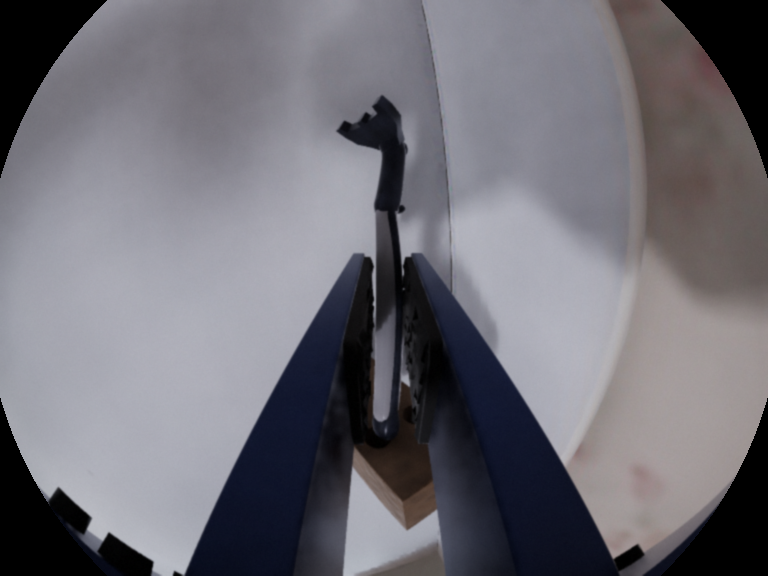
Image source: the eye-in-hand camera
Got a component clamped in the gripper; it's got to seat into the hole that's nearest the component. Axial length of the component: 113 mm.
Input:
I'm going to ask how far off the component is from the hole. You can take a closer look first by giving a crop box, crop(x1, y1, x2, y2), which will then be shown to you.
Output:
crop(330, 360, 460, 490)
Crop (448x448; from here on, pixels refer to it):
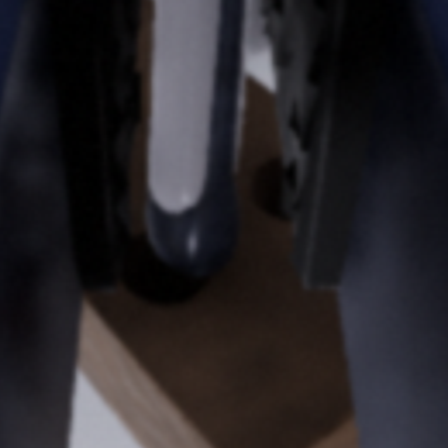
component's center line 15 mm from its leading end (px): (194, 145)
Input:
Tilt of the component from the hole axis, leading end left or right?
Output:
left
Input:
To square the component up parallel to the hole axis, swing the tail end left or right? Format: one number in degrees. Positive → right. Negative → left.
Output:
-8
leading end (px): (193, 256)
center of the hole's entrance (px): (162, 265)
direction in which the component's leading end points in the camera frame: [0.00, 0.99, 0.13]
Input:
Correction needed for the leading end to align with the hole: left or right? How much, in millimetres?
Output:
left, 3.5 mm
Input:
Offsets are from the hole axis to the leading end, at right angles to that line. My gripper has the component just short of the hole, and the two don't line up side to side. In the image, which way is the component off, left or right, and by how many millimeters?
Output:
Right, 3.5 mm
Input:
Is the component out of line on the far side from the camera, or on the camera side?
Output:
On the camera side, 0.9 mm.
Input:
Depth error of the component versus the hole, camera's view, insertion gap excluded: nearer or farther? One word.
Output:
nearer
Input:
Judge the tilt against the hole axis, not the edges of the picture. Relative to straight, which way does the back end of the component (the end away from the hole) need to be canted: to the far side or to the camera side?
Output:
Camera side
